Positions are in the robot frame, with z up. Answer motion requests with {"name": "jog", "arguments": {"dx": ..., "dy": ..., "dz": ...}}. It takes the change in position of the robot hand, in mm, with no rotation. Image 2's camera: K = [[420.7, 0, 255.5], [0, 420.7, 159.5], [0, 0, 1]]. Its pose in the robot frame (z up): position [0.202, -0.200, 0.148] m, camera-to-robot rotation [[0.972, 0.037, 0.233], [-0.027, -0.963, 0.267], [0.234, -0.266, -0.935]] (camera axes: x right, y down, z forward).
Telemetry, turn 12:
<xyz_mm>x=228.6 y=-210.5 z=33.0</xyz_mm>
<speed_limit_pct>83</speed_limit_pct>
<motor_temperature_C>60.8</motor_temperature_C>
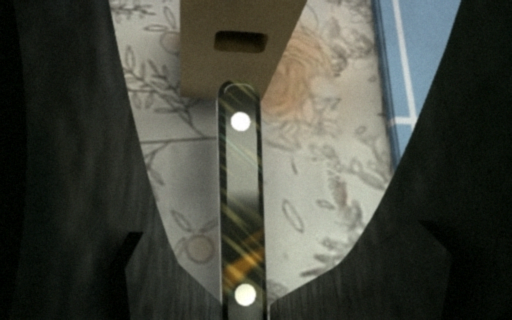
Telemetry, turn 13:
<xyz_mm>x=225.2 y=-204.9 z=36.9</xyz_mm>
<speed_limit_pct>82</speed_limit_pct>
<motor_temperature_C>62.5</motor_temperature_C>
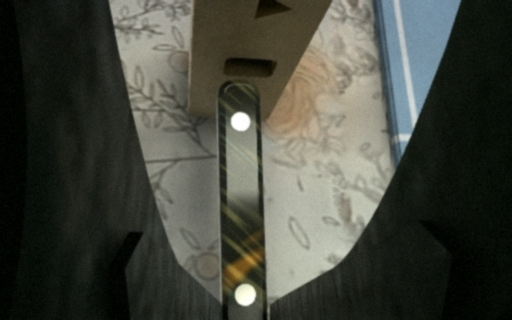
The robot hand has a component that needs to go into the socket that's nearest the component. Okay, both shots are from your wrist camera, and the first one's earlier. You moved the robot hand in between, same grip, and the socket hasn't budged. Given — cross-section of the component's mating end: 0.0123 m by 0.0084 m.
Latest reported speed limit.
82%
